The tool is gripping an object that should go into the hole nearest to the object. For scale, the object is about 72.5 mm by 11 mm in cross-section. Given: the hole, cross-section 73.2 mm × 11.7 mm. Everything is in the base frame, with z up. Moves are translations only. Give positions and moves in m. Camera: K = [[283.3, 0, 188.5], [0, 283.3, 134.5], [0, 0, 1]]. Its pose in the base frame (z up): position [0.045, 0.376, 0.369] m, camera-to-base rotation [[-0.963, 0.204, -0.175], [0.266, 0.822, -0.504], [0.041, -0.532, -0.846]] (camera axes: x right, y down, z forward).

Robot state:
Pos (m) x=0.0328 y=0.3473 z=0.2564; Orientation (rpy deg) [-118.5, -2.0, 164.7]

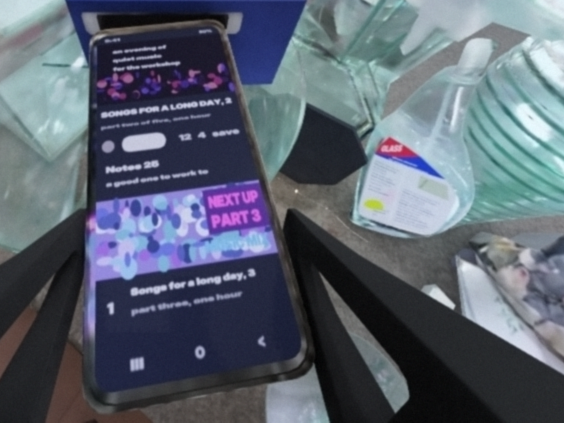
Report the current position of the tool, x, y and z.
x=0.0328 y=0.3473 z=0.2564

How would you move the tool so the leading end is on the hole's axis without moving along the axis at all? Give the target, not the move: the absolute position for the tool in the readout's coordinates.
x=0.0295 y=0.3480 z=0.2569
